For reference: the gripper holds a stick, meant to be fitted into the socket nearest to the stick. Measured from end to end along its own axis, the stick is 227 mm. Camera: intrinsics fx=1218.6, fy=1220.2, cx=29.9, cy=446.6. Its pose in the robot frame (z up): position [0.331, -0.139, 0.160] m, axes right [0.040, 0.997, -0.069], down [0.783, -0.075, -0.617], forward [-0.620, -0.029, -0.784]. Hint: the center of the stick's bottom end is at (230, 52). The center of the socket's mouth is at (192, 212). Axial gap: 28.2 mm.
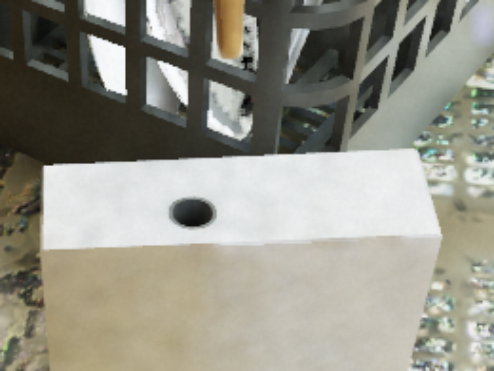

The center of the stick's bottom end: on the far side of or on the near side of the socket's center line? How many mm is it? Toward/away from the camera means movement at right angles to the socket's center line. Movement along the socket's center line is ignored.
Near side, 2 mm
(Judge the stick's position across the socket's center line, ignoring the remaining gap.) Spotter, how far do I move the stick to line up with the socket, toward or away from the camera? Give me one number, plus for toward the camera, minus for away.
-2 mm
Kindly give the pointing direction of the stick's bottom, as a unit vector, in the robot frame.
[0.03, 0.08, -1.00]
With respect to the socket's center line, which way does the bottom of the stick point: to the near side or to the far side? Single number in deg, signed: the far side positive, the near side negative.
-0.9
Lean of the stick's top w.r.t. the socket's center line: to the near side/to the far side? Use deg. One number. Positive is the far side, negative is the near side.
0.9
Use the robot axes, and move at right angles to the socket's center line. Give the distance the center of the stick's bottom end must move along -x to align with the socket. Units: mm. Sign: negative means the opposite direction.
2
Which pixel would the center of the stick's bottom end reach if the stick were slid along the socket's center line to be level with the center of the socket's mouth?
(218, 221)
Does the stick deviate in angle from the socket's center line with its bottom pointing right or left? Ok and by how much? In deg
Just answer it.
Right, 4.8°
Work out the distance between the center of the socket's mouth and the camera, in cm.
18.4 cm
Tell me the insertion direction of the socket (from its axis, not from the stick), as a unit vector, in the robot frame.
[0.00, 0.00, -1.00]
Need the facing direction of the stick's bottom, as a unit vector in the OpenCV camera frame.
[0.15, 0.63, 0.76]
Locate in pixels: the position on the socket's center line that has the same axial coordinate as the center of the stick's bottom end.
(200, 44)
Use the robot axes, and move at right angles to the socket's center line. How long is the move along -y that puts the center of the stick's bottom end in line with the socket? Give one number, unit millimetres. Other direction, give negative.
4
